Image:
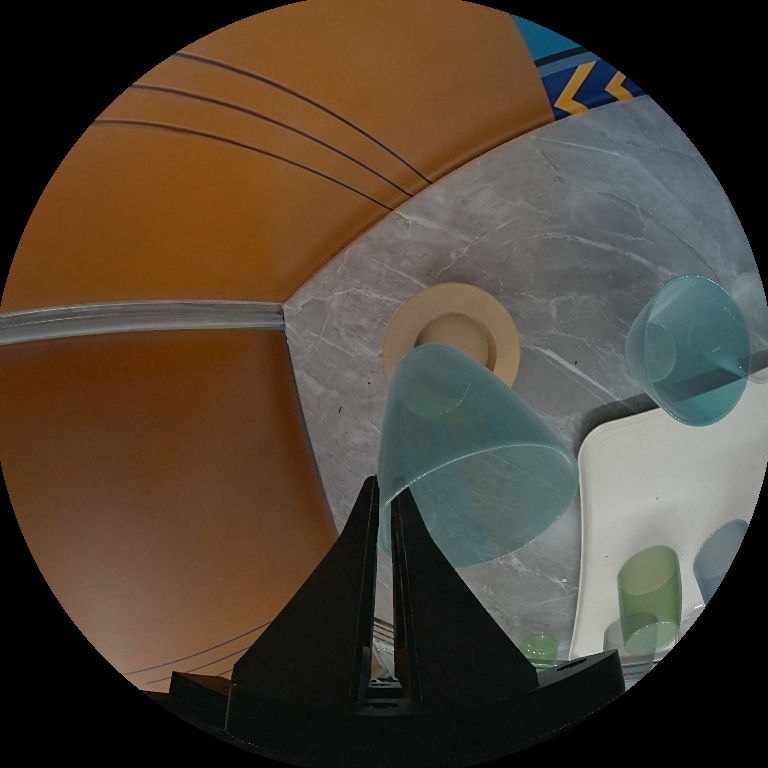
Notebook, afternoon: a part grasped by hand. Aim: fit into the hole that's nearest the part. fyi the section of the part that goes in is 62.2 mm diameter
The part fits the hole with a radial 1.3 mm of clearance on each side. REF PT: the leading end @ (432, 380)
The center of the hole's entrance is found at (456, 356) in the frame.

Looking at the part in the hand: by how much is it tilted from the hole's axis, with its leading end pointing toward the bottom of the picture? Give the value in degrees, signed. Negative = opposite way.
-13.3

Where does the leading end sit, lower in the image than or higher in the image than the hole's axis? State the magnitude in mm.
16 mm lower

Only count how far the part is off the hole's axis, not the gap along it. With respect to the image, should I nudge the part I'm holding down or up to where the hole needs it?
up

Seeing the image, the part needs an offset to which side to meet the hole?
The right

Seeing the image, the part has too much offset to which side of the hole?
The left
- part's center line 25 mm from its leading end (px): (439, 398)
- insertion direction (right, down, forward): [-0.02, -0.24, 0.97]
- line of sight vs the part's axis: 28.9 degrees
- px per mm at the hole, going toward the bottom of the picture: 1.4
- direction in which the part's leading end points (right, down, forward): [-0.02, -0.46, 0.89]
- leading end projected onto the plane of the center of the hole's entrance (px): (430, 377)
